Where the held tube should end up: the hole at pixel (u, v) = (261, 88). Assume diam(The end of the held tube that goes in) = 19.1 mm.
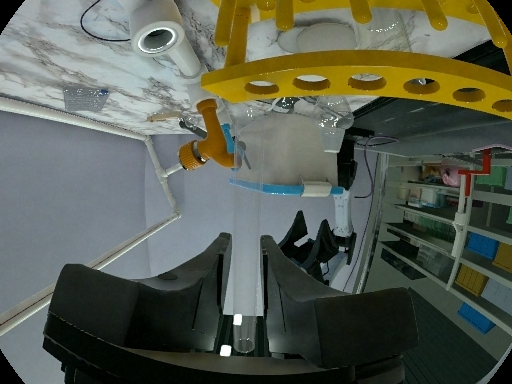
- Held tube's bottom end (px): (250, 107)
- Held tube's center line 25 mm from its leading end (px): (249, 143)
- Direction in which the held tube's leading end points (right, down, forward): [0.04, -0.99, -0.11]
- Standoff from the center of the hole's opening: 9.5 mm
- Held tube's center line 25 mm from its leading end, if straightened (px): (248, 143)
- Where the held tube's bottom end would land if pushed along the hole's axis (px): (251, 95)
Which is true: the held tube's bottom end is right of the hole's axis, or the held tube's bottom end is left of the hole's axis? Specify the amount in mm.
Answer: 6.3 mm left
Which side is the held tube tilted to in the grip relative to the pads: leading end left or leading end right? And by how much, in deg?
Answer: 0.1 degrees right
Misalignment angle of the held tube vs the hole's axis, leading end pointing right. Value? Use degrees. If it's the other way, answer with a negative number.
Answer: -1.2
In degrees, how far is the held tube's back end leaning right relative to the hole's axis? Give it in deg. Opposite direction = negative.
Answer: 1.2
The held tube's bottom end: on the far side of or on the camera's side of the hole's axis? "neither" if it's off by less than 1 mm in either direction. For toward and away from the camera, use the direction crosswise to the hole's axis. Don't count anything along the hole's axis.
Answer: Far side
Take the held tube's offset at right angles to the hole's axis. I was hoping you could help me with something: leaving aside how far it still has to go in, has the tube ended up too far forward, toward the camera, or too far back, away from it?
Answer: back
